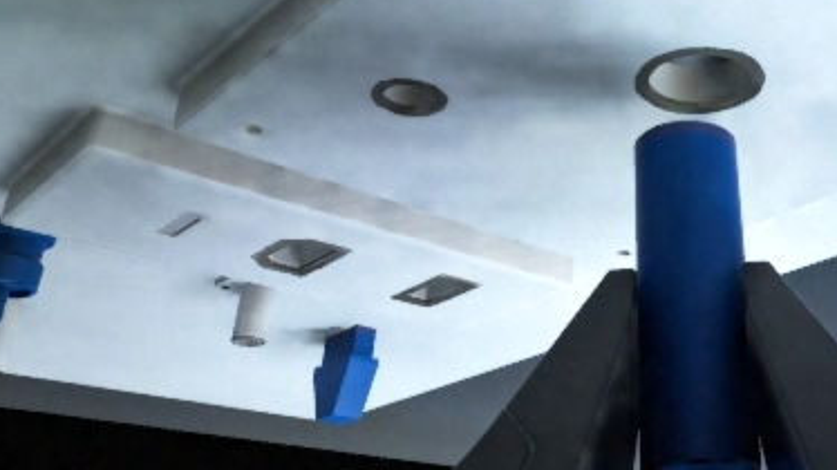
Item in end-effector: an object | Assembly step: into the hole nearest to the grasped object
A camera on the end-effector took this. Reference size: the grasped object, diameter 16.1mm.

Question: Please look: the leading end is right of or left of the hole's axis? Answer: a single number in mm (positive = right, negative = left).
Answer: -3

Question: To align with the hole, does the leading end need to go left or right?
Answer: right

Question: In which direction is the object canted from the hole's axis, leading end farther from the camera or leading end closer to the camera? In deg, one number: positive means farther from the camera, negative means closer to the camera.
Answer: 1

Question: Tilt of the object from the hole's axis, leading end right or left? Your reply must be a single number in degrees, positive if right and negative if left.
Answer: -1

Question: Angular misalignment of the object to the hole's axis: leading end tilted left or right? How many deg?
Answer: left, 1 degree

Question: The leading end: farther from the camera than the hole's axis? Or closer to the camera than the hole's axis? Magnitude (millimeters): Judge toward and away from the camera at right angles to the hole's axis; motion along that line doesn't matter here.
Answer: closer, 3 mm

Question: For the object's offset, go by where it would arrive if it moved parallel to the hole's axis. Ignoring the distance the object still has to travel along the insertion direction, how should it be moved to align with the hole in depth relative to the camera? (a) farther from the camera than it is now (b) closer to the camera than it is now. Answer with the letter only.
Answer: a

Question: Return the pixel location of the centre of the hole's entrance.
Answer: [699, 81]

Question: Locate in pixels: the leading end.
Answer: [685, 143]

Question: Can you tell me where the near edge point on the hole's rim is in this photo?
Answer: [699, 54]

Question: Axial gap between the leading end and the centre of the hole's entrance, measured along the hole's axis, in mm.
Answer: 13 mm

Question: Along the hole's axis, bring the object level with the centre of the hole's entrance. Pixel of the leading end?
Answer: [682, 73]
